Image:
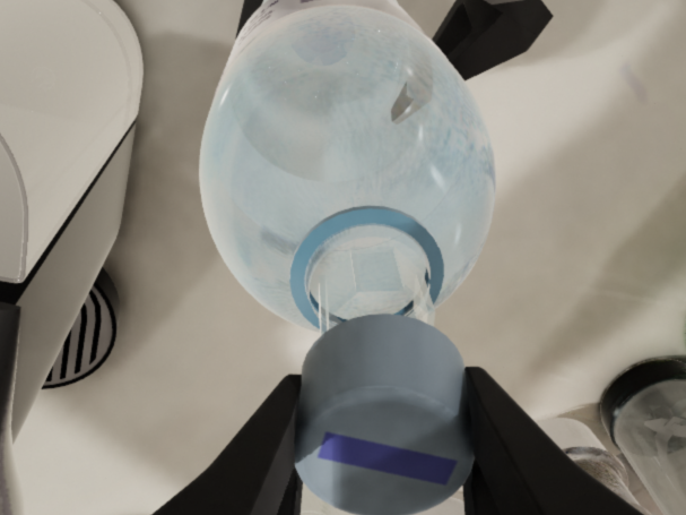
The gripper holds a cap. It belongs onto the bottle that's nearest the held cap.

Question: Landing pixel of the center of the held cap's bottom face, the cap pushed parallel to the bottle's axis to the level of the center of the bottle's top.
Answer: [376, 341]
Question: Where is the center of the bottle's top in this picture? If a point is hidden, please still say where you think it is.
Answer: [377, 332]
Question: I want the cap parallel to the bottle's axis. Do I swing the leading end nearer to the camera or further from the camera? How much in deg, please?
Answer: 0 deg
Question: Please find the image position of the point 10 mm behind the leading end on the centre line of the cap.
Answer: [383, 424]
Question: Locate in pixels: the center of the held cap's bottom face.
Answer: [383, 380]
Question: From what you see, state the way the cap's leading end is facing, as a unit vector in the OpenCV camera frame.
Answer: [0.01, -0.47, 0.88]
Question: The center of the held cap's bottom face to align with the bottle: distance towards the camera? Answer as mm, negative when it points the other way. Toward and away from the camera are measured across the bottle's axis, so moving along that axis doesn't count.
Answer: 2
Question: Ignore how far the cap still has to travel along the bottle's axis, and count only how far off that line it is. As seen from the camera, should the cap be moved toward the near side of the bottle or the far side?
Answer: near
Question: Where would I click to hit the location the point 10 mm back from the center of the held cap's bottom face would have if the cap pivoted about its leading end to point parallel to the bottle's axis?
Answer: [391, 423]
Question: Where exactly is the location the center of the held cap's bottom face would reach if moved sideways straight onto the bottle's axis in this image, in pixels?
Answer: [385, 371]
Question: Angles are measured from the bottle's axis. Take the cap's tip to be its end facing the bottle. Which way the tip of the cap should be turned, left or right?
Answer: It should be turned to the left.
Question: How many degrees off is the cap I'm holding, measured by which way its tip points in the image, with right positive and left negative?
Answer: 7°
